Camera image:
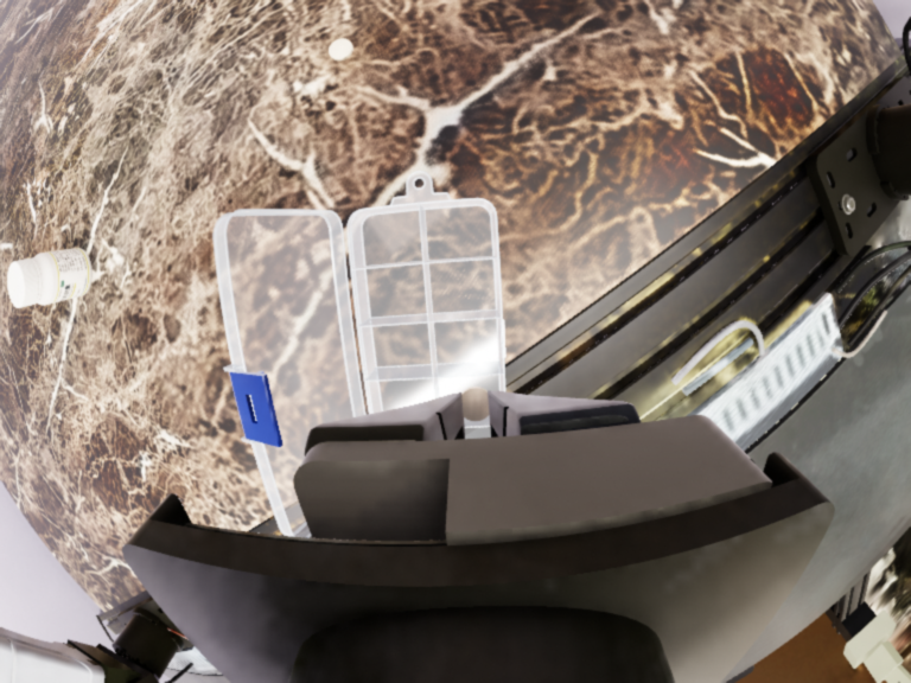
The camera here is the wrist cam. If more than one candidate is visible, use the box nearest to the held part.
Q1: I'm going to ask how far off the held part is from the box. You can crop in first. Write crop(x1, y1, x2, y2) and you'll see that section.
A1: crop(380, 290, 540, 450)
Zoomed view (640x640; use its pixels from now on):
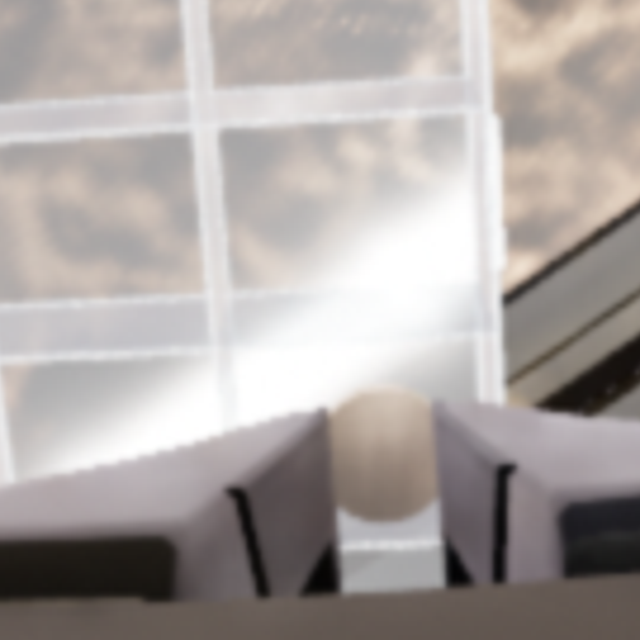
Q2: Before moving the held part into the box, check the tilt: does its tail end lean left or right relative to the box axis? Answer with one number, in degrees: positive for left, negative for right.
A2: -1
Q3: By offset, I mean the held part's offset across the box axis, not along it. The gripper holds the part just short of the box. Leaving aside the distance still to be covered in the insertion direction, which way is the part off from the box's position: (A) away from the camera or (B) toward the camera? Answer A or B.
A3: A
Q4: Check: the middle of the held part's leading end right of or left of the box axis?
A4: right
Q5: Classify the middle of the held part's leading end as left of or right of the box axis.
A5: right
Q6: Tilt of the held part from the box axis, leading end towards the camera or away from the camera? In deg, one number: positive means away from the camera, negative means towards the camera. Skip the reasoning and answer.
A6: 7
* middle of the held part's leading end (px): [382, 445]
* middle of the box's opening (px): [348, 231]
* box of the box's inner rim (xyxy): [198, 112, 492, 345]
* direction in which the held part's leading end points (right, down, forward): [0.01, -0.13, 0.99]
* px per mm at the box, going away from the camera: 9.1
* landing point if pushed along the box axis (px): [377, 322]
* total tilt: 7 degrees
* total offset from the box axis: 11 mm
